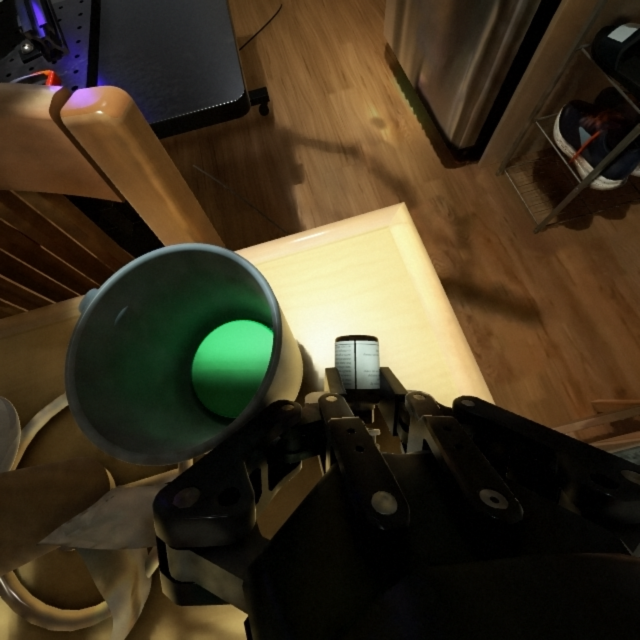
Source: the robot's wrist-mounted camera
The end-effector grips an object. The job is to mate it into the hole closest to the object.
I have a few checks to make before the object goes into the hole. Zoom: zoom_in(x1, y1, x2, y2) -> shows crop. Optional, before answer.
zoom_in(280, 320, 450, 490)
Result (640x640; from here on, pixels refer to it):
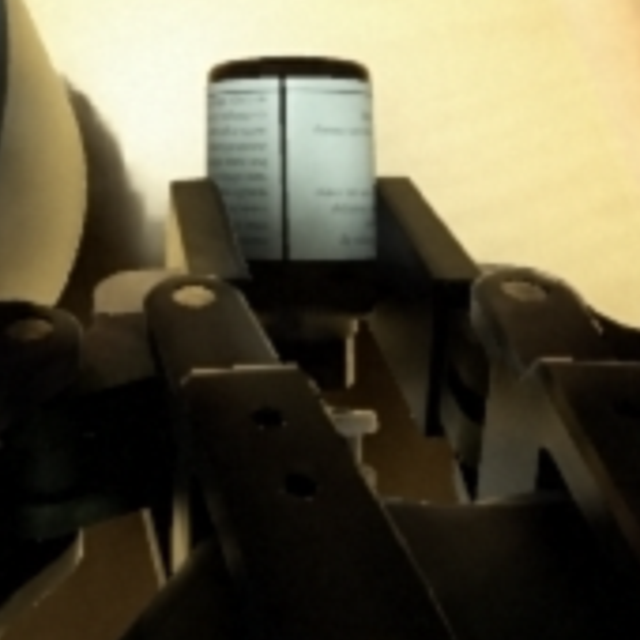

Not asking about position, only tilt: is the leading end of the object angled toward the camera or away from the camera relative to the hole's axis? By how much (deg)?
Away, 8°
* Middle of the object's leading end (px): (293, 381)
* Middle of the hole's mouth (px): (293, 411)
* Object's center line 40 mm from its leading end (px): (288, 111)
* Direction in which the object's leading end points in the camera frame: [0.00, 0.98, -0.18]
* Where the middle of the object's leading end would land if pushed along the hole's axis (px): (294, 413)
